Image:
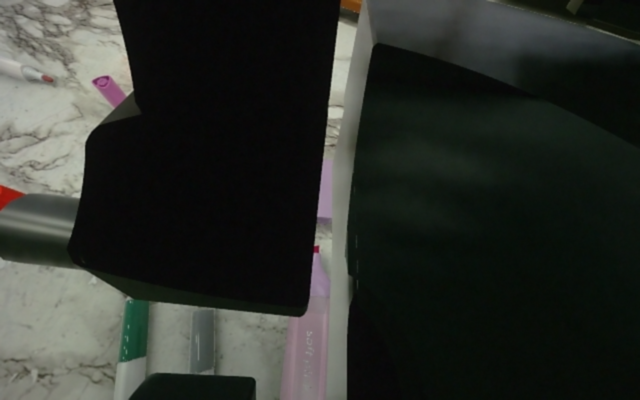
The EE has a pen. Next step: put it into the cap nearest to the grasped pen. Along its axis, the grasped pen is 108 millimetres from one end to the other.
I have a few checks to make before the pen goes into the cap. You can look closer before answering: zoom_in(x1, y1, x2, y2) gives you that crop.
zoom_in(280, 190, 380, 290)
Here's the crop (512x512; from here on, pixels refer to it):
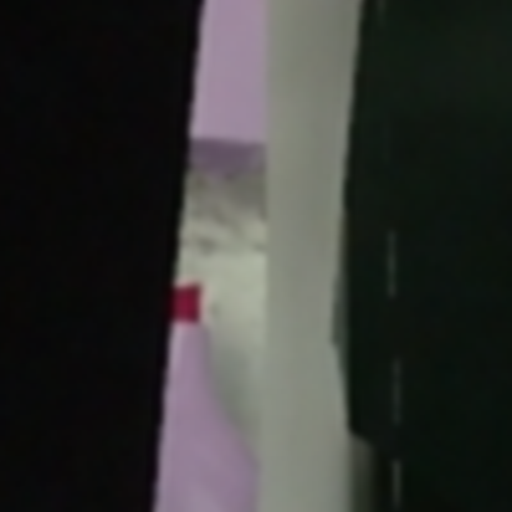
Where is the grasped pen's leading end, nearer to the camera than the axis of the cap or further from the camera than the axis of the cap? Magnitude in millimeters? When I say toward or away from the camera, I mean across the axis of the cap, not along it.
Unclear from this view: probably between 11.0 mm nearer and 1.0 mm nearer. A closer look or another angle would help.
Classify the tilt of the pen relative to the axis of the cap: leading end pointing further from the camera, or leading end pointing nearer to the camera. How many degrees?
Further, 3°
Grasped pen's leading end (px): (186, 281)
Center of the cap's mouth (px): (227, 155)
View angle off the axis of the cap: 74°
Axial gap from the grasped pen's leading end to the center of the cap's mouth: 17.5 mm
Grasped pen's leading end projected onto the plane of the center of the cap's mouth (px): (195, 148)
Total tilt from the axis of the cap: 3°
